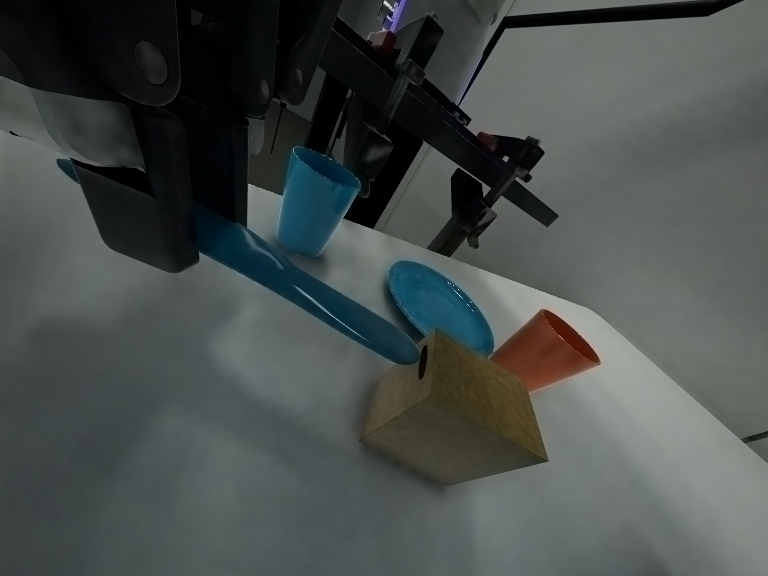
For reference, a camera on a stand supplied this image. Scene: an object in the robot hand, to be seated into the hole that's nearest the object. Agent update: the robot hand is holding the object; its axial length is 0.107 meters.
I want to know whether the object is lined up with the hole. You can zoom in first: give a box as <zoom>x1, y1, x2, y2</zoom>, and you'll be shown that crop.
<zoom>280, 260, 440, 420</zoom>
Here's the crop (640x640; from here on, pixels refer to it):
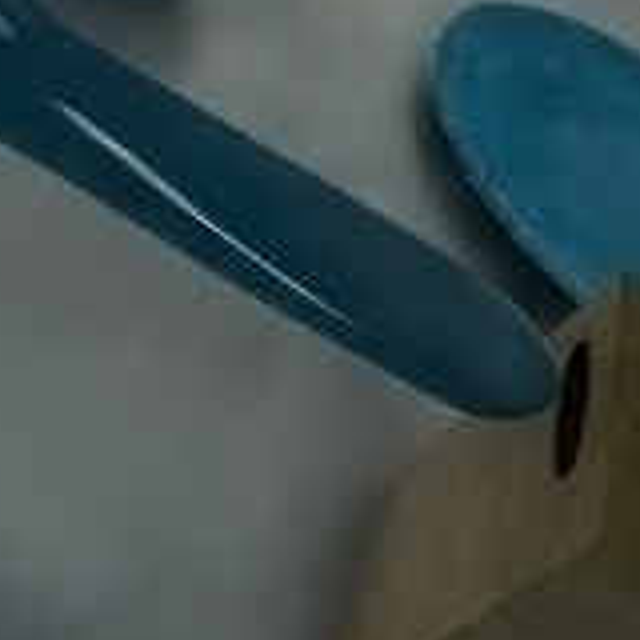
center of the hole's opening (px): (572, 405)
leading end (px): (554, 390)
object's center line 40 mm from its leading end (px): (107, 126)
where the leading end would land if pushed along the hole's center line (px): (588, 410)
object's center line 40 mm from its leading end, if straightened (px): (105, 128)
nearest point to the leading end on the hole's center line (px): (540, 386)
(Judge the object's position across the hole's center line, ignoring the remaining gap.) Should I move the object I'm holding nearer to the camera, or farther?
I should move it farther.
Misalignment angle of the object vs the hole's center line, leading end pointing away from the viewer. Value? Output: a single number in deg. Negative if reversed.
0
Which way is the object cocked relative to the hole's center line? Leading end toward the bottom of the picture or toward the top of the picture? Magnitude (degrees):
0°
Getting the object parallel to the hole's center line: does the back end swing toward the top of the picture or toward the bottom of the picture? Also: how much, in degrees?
0°
